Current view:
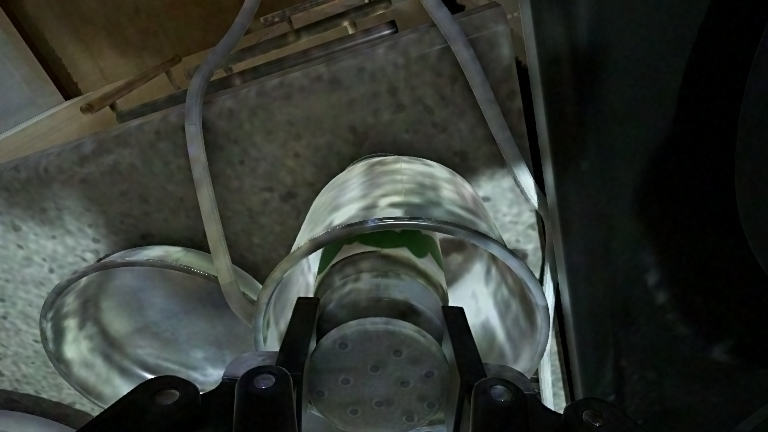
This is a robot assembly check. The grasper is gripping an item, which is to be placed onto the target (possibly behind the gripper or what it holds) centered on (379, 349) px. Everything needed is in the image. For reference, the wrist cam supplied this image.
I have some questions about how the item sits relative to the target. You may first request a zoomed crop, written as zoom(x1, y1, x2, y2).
zoom(240, 202, 470, 432)
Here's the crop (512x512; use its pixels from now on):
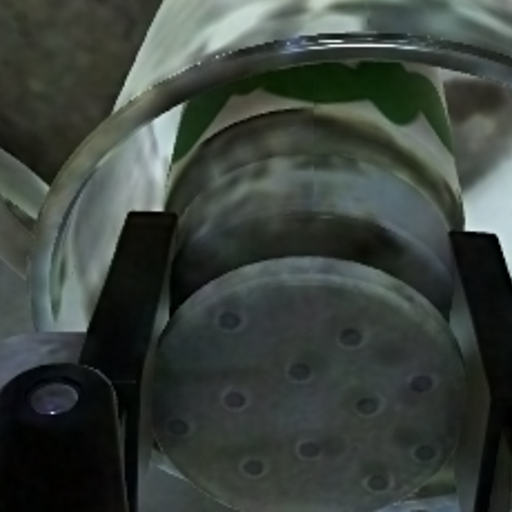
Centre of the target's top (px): (310, 327)
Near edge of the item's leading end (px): (311, 251)
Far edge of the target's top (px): (308, 427)
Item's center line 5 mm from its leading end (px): (307, 411)
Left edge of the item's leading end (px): (150, 377)
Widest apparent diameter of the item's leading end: 314 px
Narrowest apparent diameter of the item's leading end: 242 px
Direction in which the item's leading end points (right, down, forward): [0.00, -0.40, 0.91]
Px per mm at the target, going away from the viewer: 5.2
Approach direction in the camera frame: [0.01, -0.52, 0.86]
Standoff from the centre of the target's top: 0.0114 m
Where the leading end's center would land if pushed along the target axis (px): (309, 312)

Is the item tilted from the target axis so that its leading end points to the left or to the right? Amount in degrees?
Left, 0.1 deg

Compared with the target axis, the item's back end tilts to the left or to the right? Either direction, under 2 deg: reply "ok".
ok

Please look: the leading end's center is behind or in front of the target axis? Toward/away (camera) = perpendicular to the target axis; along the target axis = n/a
In front

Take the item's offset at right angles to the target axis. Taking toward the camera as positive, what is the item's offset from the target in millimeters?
2.9 mm

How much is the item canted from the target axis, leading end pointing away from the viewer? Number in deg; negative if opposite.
7.3
